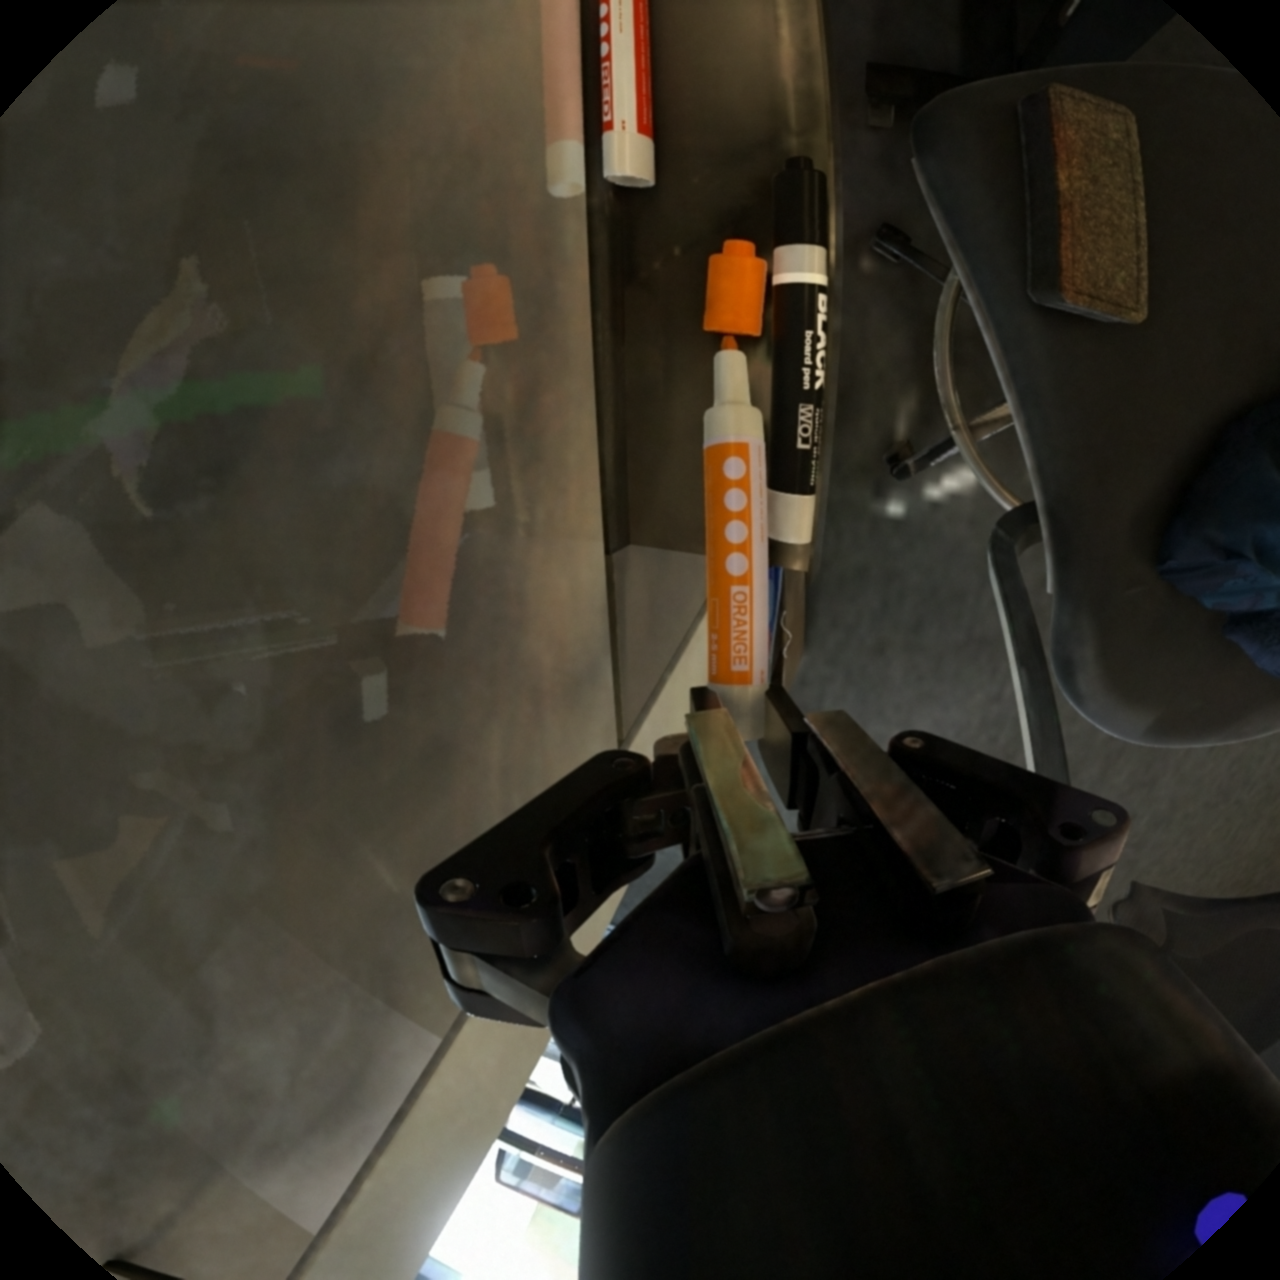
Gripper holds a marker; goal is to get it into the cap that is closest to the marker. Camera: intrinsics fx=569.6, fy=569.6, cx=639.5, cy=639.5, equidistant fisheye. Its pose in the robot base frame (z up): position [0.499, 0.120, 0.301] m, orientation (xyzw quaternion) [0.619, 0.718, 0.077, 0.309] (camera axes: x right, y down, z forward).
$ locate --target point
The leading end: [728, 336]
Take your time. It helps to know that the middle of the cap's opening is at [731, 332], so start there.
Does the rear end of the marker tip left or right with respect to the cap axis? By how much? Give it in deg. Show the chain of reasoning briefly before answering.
Leading end at [728, 336]
50 mm back along its center line: [735, 497]
If it were straight, that would be at [712, 494]
The difference has a component of 22.1 px right
At about 3.36 px/mm, that's 22.1 / 3.36 = 6.6 mm
Its rear end leans asin(6.6 / 50) = 8° that way, so its leading end points left
Answer: Right, 8°
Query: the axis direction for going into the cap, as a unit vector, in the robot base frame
[-1.00, 0.00, -0.06]
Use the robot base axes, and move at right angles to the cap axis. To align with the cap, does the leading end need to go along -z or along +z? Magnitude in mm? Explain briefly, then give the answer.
Move right ≈ 0.9 mm, along [0.01, 0.98, -0.20]
Move to the far side ≈ 9.3 mm, along [0.06, -0.20, -0.98]
z: 0.9 × -0.2 + 9.3 × -0.98 = -9.3 mm
Answer: -z, 9.3 mm
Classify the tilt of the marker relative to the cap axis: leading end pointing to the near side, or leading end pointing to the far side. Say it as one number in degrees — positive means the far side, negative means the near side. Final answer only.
25
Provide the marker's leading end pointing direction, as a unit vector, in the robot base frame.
[-0.87, -0.21, -0.44]
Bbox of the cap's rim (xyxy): [709, 329, 753, 335]
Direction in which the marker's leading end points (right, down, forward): [-0.01, -1.00, -0.06]
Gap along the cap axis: 1.8 mm
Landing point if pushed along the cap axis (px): [729, 330]
